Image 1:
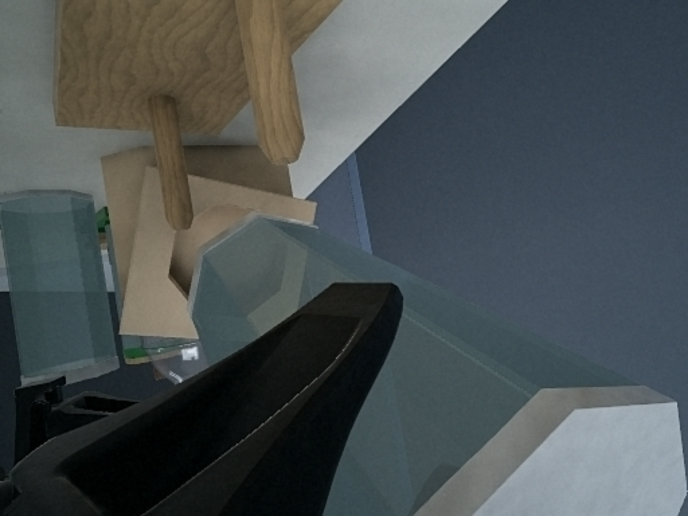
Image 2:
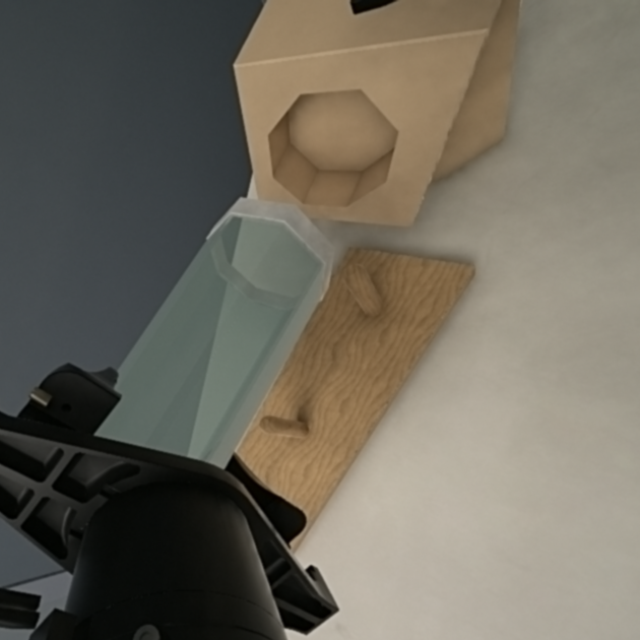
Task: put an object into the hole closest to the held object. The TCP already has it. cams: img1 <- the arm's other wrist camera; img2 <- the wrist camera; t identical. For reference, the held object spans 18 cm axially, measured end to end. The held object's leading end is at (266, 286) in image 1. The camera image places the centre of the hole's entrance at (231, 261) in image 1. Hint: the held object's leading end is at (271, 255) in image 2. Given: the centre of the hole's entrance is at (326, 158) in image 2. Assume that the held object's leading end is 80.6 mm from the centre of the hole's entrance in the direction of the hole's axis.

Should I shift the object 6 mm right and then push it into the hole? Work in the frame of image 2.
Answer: Not yet. Swing the object's back end 6 degrees right and 5 degrees away from the camera, pivoting on its leading end. Then make that move, and push it straight in.
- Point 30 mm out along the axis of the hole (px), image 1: (239, 267)
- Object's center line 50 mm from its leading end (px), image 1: (298, 321)
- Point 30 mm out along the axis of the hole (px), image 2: (309, 194)
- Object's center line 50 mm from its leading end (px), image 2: (233, 315)
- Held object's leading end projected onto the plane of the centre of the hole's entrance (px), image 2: (318, 155)
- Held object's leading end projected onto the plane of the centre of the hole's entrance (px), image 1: (238, 265)
